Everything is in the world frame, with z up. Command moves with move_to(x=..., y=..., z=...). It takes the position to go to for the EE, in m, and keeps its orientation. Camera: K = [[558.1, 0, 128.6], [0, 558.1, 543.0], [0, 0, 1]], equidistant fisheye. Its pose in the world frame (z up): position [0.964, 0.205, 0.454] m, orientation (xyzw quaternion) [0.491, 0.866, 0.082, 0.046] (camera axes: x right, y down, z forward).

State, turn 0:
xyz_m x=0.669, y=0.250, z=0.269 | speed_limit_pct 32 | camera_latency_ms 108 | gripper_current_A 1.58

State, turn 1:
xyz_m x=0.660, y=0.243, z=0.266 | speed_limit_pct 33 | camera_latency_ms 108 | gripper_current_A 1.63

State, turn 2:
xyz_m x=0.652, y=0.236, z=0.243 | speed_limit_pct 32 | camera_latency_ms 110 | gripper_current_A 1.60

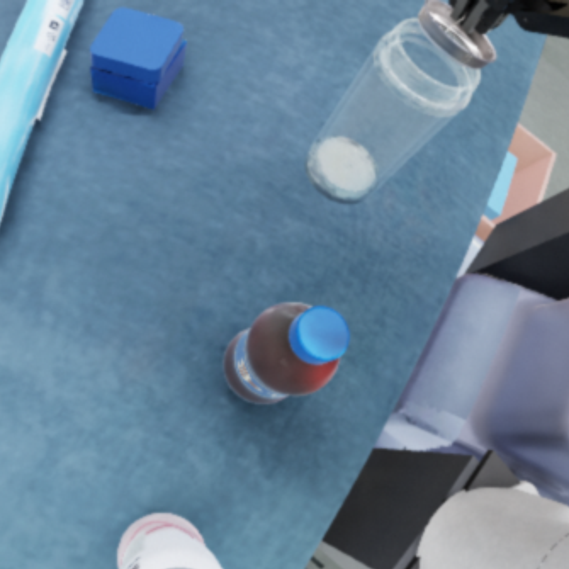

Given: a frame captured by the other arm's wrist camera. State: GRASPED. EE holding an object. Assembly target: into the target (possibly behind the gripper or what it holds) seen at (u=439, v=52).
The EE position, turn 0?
x=0.669, y=0.250, z=0.269
